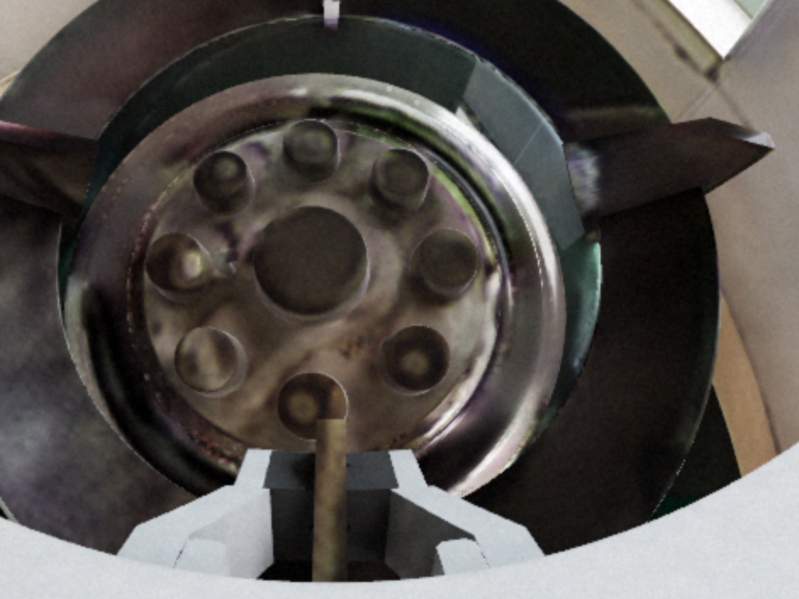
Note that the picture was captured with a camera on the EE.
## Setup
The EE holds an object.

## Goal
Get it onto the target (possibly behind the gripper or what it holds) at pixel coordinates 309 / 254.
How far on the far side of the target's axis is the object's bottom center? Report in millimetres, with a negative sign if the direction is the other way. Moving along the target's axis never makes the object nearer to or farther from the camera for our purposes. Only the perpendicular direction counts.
2

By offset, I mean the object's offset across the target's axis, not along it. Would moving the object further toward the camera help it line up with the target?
Yes

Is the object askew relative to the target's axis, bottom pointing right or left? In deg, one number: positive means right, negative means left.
0
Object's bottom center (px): (330,237)
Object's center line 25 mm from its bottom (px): (331,203)
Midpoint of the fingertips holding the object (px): (329,476)
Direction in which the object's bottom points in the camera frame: [0.01, 0.41, 0.91]
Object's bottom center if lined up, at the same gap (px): (309,243)
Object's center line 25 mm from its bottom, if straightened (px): (331,202)
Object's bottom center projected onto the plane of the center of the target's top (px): (329,248)
